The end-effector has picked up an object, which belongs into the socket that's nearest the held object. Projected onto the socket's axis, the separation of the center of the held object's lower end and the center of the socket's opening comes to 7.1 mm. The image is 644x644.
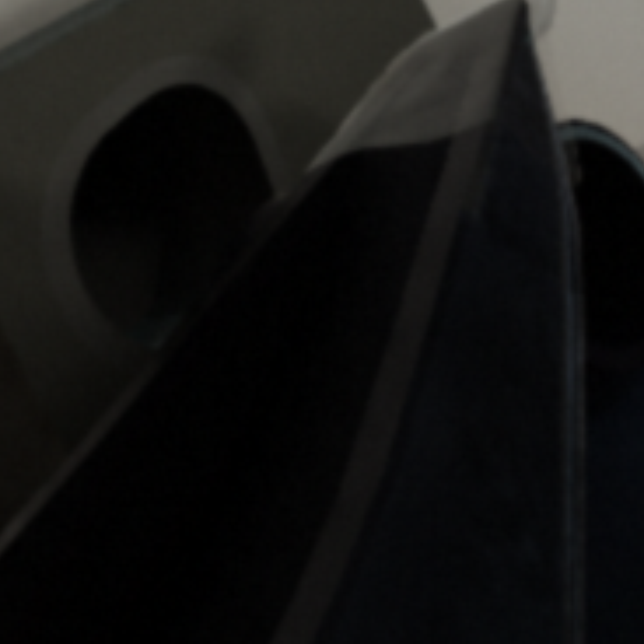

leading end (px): (288, 311)
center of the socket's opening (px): (183, 213)
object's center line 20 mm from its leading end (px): (478, 261)
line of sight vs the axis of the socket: 31°
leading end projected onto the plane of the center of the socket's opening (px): (235, 315)
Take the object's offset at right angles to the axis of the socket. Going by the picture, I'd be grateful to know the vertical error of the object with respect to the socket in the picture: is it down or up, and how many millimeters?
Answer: Down, 8.0 mm
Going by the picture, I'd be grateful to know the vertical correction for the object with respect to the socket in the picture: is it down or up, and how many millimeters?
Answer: Up, 8.0 mm
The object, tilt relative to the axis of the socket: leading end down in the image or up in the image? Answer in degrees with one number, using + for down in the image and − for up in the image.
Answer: 6
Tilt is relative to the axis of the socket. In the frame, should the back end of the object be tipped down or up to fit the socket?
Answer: down
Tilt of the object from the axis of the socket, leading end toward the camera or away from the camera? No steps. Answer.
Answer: toward
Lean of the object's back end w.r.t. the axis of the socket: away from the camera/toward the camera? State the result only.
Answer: away
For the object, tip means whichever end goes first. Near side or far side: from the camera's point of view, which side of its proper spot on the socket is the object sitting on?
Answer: Far side
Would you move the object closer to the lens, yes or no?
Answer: Yes
